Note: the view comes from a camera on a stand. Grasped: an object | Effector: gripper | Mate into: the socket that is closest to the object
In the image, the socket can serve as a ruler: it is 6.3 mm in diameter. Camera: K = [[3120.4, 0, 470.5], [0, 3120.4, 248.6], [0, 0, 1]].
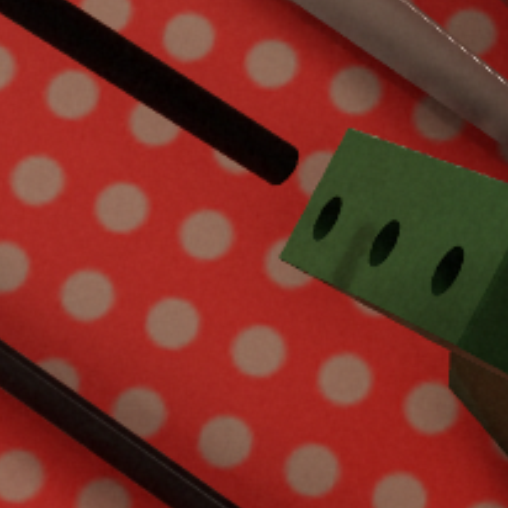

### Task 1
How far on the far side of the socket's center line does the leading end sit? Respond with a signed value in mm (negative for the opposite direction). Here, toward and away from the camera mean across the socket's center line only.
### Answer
5.4

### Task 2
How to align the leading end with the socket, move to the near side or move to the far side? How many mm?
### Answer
5.4 mm to the near side

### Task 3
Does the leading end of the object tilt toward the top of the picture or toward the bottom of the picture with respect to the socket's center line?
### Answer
Down

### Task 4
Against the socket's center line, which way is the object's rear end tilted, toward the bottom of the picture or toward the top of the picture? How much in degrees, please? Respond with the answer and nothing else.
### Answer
3.1° up

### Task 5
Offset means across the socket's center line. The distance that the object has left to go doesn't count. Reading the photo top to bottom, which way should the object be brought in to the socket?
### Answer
Toward the bottom

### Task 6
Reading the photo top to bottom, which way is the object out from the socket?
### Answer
Toward the top

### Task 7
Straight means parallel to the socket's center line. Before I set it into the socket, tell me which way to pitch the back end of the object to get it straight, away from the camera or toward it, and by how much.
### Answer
Away from the camera by 7.7°

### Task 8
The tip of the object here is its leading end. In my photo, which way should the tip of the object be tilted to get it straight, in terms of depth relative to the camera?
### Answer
Toward the camera

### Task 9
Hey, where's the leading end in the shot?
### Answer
(285, 166)

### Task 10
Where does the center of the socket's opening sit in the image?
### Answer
(384, 243)

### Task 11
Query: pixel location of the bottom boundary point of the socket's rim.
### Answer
(371, 266)

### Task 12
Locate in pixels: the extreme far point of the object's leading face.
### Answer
(275, 161)

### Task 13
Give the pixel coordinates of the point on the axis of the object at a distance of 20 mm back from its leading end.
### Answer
(156, 84)

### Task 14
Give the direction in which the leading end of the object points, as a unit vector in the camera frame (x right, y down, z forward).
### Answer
[0.72, 0.46, 0.52]

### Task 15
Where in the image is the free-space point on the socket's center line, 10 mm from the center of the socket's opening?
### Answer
(315, 205)

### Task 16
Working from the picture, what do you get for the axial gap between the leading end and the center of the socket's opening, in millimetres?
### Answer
13.7

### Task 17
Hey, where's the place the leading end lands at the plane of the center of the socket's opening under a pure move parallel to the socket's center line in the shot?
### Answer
(378, 218)

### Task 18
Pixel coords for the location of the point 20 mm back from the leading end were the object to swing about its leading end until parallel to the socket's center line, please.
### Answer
(143, 88)

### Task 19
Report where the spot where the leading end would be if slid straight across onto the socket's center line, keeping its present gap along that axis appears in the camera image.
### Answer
(289, 191)

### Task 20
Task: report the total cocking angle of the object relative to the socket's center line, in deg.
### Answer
8.3
